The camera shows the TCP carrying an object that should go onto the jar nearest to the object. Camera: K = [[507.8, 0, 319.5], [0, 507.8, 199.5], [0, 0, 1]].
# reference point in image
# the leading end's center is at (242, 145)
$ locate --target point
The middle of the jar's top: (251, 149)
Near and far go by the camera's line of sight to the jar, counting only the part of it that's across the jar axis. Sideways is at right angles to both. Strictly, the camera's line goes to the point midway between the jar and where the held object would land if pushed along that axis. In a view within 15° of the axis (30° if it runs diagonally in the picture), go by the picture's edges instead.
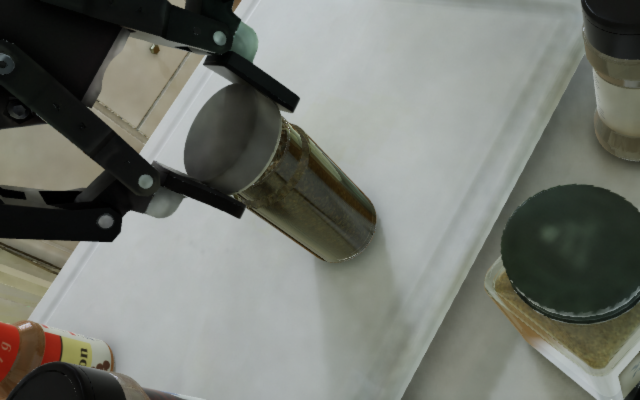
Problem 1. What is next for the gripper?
Tilt the object's tail end 9° toward the top of the picture and 5° nearer to the camera, pivoting on its leading end. Shift the object 1 mm toward the top of the picture. Then guide it straight on.
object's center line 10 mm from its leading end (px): (224, 135)
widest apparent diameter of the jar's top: 91 px
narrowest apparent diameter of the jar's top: 60 px
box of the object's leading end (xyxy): [206, 96, 282, 195]
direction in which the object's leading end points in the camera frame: [0.62, 0.34, 0.70]
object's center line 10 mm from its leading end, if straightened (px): (227, 132)
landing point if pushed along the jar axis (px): (250, 152)
